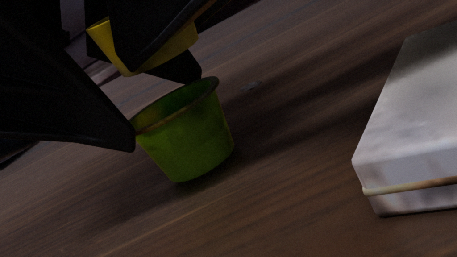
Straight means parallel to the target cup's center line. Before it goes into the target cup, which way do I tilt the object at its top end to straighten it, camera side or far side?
Far side
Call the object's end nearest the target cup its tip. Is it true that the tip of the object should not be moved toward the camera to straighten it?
No
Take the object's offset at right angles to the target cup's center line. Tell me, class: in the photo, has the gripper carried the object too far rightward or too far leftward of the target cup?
It has carried it too far rightward.
